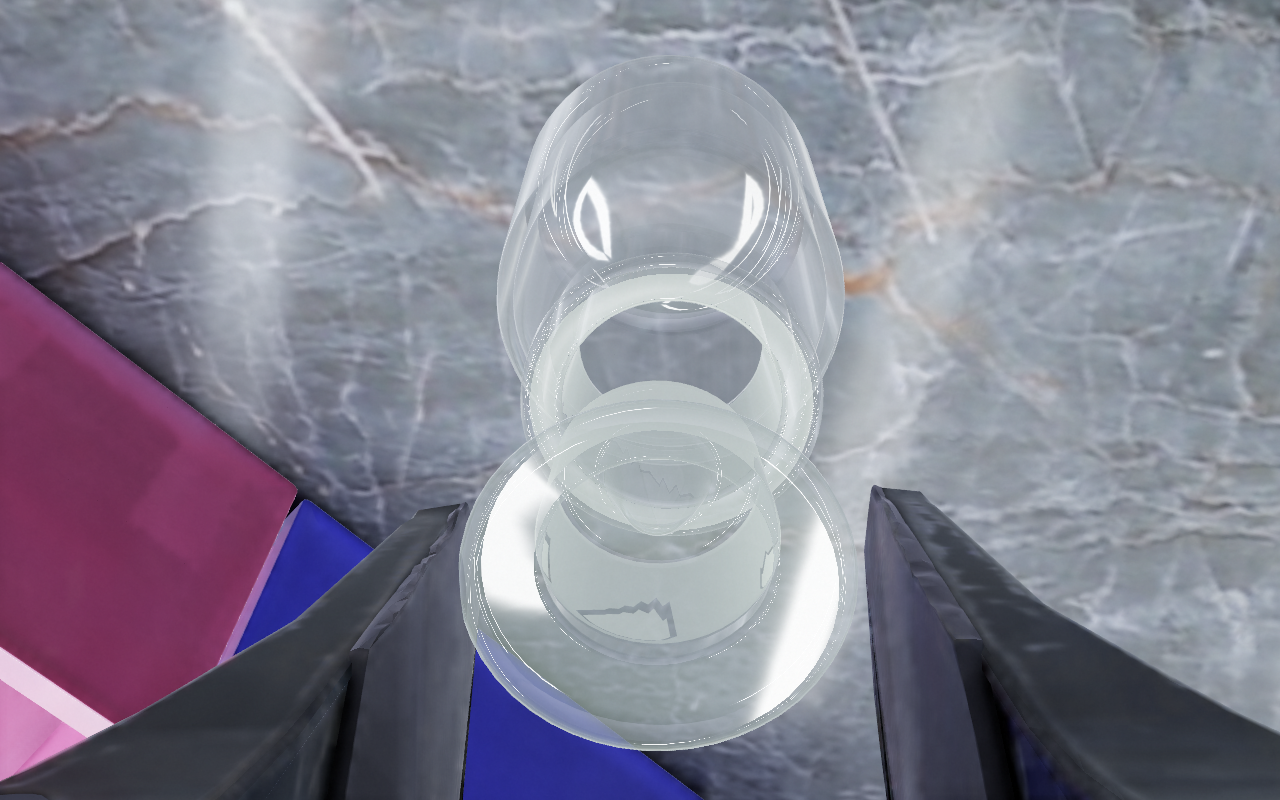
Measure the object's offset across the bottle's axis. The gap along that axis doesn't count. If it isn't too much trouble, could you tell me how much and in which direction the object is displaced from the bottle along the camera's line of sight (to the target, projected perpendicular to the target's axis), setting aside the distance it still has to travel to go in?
4.2 mm away from the camera
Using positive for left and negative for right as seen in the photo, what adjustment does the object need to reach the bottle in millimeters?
-1.6 mm
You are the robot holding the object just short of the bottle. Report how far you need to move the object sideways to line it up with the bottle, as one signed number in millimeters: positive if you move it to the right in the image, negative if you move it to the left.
+1.6 mm
